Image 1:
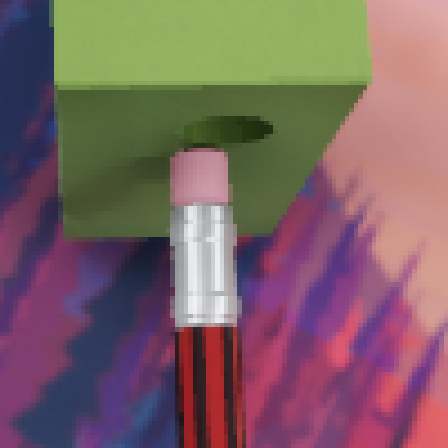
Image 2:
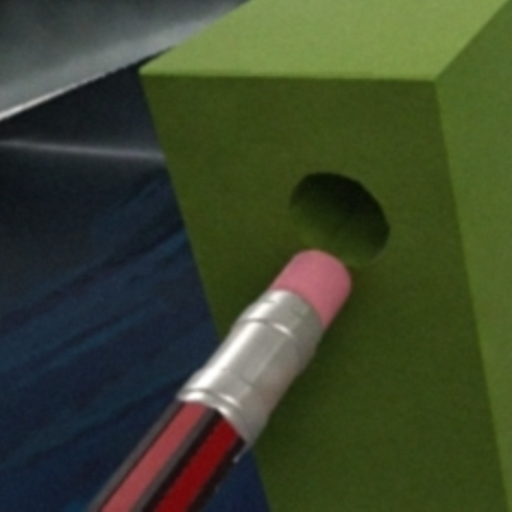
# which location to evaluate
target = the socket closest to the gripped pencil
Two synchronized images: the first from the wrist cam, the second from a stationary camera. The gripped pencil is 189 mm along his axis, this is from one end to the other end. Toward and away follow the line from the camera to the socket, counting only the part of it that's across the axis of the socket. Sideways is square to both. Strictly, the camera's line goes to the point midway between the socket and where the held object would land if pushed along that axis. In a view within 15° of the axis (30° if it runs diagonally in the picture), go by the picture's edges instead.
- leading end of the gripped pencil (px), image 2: [323, 273]
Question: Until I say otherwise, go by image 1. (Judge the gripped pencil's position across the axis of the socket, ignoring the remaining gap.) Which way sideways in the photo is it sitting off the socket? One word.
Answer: left
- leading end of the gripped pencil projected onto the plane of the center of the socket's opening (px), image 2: [327, 268]
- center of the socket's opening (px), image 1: [225, 131]
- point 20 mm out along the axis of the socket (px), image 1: [234, 293]
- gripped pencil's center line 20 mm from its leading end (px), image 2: [218, 415]
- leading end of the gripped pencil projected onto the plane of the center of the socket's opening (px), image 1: [198, 147]
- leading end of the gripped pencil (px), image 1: [199, 153]
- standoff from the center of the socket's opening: 0.0009 m
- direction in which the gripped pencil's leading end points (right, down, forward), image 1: [-0.04, -0.98, 0.20]
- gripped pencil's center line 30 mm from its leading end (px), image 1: [209, 394]
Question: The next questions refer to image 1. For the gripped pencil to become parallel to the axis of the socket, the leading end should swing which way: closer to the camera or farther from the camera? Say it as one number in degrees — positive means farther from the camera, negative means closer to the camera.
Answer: 3
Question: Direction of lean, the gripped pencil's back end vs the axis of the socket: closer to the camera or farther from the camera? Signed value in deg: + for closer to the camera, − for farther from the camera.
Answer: -3
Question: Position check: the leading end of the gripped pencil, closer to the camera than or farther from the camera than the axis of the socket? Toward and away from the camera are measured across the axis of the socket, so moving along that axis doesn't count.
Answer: farther
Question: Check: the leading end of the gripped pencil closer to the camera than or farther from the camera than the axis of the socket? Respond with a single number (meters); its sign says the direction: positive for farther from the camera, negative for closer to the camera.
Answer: 0.0061
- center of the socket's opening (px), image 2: [338, 220]
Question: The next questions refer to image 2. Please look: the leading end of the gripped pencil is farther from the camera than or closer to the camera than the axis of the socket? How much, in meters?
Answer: farther, 0.0065 m
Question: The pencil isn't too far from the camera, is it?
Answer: Yes, it is.
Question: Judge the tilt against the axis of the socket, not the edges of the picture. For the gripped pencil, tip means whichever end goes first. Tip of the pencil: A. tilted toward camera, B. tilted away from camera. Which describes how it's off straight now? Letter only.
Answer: A
